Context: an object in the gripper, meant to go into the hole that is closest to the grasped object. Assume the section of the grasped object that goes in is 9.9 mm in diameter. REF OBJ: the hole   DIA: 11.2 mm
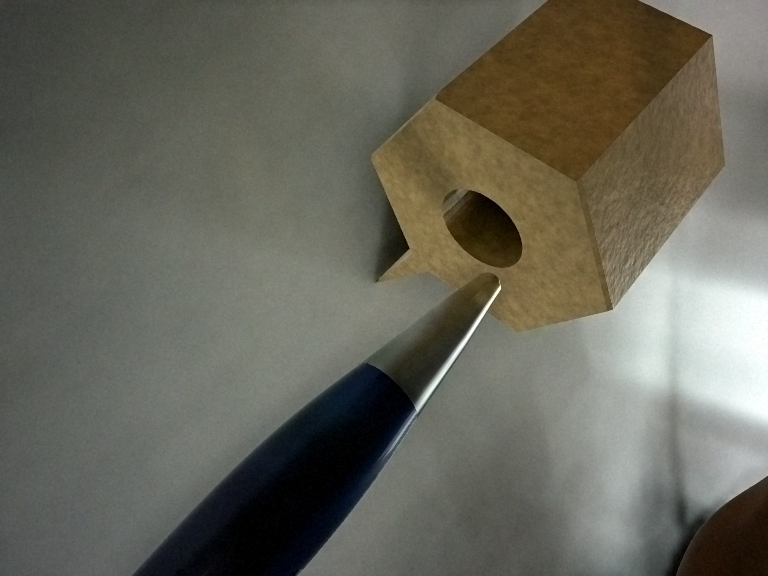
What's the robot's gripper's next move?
Move the object 5.0 mm to the left and 2.5 mm nearer to the camera. Then push it straight in.
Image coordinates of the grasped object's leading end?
(493, 279)
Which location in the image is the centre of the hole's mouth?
(480, 229)
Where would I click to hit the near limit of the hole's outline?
(500, 206)
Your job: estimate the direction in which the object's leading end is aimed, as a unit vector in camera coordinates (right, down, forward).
[0.67, -0.62, 0.41]
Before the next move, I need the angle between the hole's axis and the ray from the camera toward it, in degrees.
56
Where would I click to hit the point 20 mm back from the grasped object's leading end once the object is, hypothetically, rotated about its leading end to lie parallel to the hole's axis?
(382, 400)
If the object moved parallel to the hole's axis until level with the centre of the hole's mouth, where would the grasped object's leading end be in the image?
(504, 267)
